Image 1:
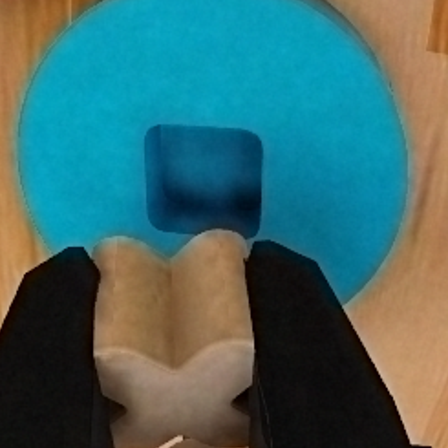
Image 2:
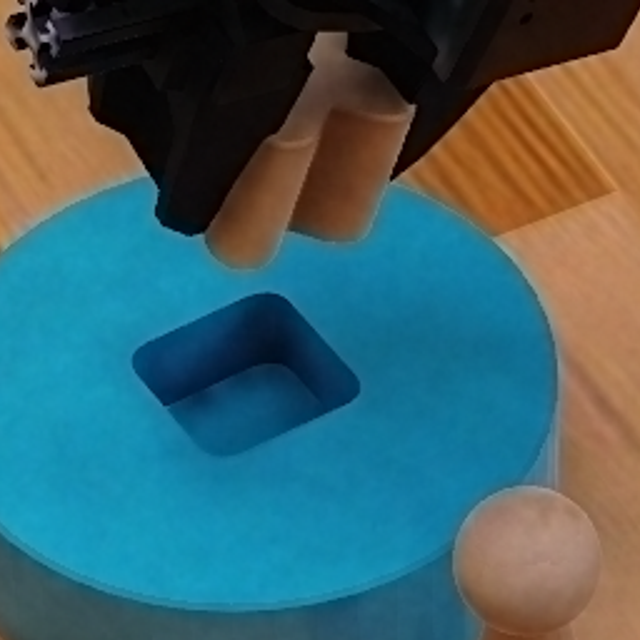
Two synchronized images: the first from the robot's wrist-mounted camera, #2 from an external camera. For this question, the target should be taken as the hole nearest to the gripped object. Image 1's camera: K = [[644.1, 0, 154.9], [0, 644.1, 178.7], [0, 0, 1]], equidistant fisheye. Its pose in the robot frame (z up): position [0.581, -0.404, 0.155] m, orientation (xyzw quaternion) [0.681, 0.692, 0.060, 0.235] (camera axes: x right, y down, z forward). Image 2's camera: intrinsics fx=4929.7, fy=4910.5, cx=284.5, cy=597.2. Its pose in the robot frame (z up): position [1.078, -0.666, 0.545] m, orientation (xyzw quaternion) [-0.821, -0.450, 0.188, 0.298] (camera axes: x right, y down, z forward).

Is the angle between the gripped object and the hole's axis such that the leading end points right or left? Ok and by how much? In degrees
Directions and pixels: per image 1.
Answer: 17 degrees left
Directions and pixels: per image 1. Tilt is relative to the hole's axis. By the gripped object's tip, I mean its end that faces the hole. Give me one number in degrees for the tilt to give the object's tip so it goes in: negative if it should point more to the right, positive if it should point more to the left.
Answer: -17°
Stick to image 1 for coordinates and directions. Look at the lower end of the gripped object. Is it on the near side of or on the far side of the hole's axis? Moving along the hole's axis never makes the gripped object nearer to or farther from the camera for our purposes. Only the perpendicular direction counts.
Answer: far side
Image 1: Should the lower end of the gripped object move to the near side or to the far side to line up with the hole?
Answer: near side
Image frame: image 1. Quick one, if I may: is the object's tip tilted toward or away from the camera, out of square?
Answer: Toward
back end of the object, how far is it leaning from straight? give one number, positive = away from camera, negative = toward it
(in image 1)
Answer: +3°
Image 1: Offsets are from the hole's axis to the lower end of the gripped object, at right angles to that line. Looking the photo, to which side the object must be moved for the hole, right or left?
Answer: Left
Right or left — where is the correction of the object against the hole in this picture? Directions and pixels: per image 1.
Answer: Left
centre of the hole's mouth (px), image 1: (202, 183)
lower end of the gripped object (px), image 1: (172, 292)
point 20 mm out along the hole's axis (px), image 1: (184, 225)
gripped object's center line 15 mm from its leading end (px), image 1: (175, 356)
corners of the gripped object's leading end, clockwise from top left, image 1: (87, 237), (246, 225), (246, 337), (108, 347)
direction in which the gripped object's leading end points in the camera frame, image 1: [-0.01, -0.54, 0.84]
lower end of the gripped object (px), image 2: (254, 192)
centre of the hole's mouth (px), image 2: (245, 373)
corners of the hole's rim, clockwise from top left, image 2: (120, 354), (273, 283), (371, 392), (215, 466)
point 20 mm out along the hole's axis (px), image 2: (238, 276)
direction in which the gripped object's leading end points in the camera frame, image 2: [-0.25, 0.64, 0.73]
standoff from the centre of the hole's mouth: 38.5 mm
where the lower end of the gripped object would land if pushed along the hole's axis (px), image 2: (266, 382)
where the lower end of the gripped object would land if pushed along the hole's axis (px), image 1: (210, 197)
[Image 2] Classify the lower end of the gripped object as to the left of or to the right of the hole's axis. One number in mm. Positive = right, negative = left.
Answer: 3.0
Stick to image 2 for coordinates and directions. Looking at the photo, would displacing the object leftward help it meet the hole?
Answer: Yes
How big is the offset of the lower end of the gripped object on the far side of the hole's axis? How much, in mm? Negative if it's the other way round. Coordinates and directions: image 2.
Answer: -2.1
